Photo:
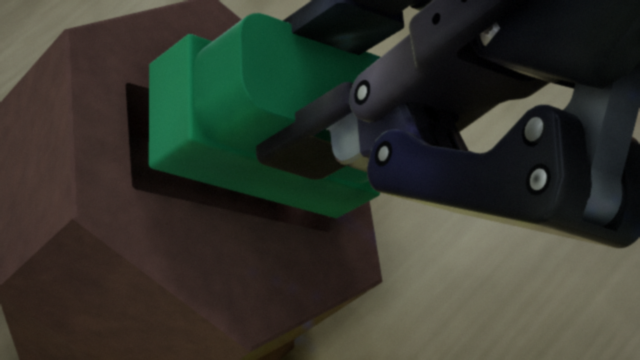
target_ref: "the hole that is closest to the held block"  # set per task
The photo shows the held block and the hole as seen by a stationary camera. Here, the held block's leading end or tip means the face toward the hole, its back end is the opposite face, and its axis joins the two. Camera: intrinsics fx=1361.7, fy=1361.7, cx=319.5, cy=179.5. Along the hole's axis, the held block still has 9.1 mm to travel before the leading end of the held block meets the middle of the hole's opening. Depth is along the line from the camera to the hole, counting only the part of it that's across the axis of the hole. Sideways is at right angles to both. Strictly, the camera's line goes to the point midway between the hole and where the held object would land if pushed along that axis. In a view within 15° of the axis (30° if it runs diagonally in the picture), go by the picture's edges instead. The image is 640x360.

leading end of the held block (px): [246, 142]
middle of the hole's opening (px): [230, 159]
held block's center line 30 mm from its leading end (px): [314, 99]
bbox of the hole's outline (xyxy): [125, 81, 330, 233]
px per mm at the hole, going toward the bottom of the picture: 3.6
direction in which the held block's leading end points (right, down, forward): [-0.62, 0.35, 0.70]
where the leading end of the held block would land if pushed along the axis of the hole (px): [228, 158]
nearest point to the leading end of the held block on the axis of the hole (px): [248, 144]
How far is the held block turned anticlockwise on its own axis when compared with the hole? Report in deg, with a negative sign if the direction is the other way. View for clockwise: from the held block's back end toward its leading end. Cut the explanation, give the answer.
-1
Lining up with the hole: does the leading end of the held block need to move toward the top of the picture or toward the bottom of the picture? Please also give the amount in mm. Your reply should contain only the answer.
down, 0.6 mm
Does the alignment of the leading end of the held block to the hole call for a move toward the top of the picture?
no
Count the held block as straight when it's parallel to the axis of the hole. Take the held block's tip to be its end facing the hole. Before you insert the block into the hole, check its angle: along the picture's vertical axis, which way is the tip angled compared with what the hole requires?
Up
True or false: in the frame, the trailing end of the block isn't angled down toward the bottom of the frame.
False
